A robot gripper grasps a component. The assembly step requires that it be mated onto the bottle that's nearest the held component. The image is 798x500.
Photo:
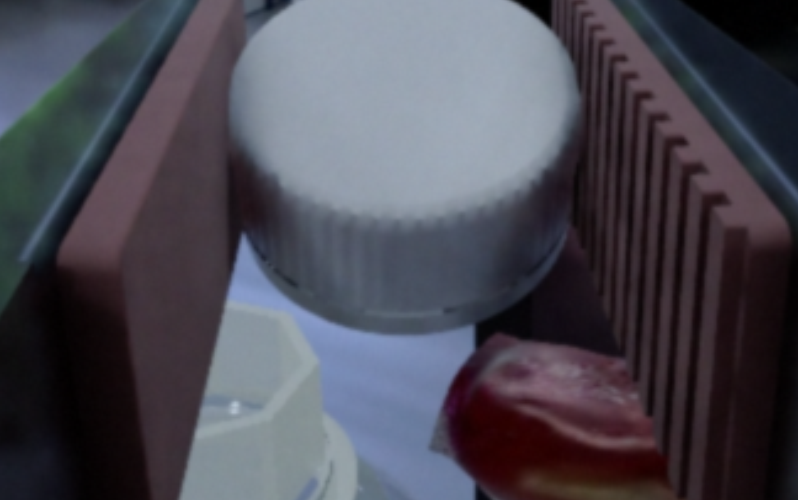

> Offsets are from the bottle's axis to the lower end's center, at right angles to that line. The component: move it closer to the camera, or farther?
Closer
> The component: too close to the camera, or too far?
Too far
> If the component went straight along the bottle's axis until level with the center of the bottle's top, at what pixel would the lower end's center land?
(409,335)
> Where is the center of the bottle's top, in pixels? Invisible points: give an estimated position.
(187,364)
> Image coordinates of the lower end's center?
(405,198)
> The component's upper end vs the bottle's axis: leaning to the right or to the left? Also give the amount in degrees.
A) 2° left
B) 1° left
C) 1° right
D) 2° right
A
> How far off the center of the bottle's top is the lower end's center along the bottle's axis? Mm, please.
14.9 mm
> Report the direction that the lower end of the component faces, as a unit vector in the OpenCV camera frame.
[0.02, 0.67, 0.74]
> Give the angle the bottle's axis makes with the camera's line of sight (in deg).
57
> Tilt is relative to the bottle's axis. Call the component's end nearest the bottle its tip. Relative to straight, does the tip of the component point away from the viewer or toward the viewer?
away
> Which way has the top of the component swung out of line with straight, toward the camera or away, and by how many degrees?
Toward the camera, 23°
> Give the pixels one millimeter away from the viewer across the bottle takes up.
5.9
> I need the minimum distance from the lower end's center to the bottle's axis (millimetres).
21.5
